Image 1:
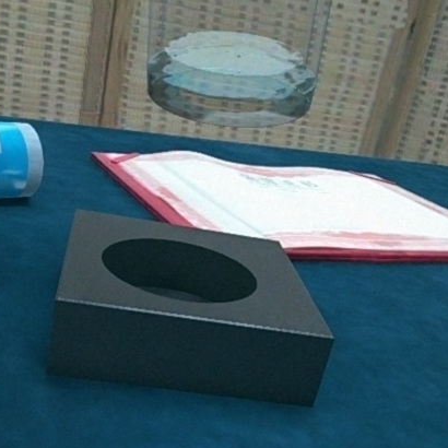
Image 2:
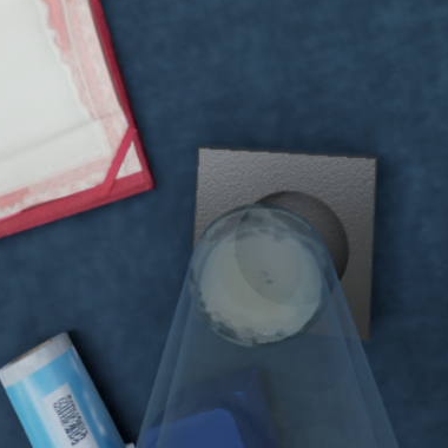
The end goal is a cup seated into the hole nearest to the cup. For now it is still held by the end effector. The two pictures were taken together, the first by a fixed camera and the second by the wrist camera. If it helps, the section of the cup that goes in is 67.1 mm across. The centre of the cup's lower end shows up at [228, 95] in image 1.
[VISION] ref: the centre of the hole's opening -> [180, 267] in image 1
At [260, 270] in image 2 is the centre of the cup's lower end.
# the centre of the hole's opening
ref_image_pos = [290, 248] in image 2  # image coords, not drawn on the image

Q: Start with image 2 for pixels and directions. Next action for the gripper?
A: Tilt the cup's tail end 11.6° to the left and 7.8° toward the top of the picture, pivoting on its leading end. Move the cup 4 mm to the right and 6 mm toward the bottom of the picture. Then push it straight in.
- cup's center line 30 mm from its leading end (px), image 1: [237, 17]
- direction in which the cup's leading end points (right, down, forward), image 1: [-0.07, 0.79, 0.61]
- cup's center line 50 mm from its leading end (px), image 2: [262, 322]
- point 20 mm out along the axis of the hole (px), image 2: [285, 256]
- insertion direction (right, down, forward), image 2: [0.20, 0.02, 0.98]
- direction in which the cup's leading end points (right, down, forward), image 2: [0.00, -0.12, 0.99]
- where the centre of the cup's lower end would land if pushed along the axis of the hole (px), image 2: [283, 237]
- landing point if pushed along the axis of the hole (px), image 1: [192, 265]

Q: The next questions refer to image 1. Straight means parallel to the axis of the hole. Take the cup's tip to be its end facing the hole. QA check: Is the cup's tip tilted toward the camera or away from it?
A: The tip is tilted 13.0° away from the camera.

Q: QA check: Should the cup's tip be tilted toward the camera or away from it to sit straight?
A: The tip should be tilted 13.0° toward the camera.
